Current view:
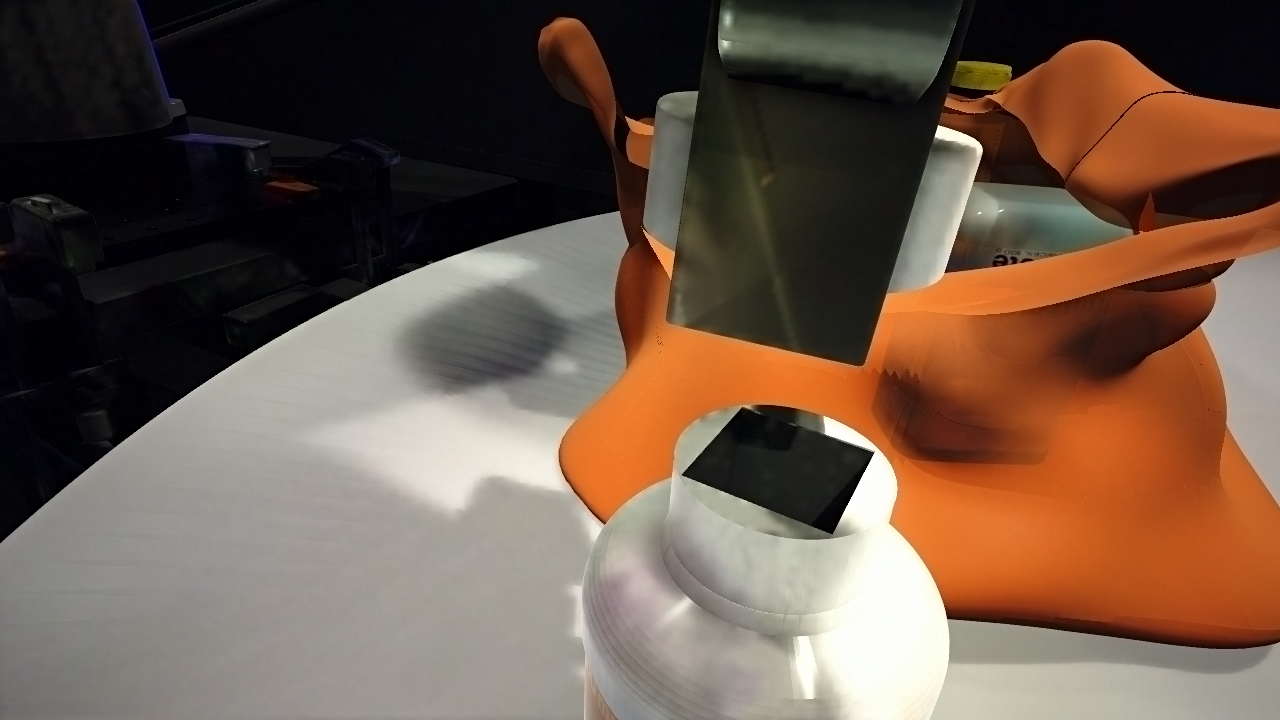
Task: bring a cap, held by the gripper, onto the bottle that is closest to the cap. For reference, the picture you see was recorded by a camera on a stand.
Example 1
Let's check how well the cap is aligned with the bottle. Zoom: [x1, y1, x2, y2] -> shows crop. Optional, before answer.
[510, 150, 1040, 680]
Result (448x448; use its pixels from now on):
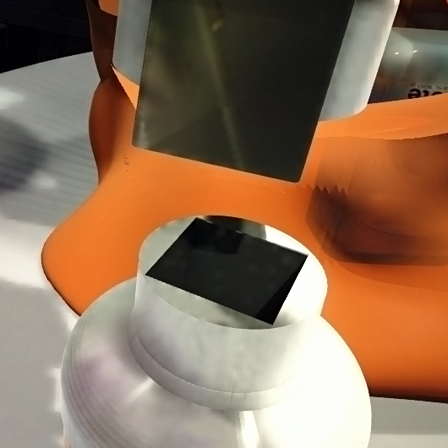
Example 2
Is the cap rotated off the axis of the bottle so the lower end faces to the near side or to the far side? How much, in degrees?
3 deg to the near side
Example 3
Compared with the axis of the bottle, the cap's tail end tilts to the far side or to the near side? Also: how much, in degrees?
3 deg to the far side
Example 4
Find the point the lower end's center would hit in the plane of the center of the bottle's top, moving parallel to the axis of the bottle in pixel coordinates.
(212, 231)
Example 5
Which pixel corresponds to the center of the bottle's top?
(231, 264)
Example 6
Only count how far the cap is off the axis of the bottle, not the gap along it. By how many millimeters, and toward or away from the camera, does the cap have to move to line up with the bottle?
9 mm toward the camera.
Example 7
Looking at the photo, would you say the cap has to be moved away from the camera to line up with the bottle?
No
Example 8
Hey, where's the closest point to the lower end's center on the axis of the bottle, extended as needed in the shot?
(261, 96)
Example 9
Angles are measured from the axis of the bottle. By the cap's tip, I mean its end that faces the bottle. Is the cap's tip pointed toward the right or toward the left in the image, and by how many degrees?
Toward the left, 3°
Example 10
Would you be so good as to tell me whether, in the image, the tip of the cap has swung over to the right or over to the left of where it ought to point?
It has swung 3° over to the left.
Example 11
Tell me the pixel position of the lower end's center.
(236, 74)
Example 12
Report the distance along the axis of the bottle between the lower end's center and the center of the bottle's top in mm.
30 mm
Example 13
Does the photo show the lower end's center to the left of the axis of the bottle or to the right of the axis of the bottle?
Left
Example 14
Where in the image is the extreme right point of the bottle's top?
(328, 283)
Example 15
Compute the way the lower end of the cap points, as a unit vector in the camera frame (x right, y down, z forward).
[-0.11, 0.89, 0.45]
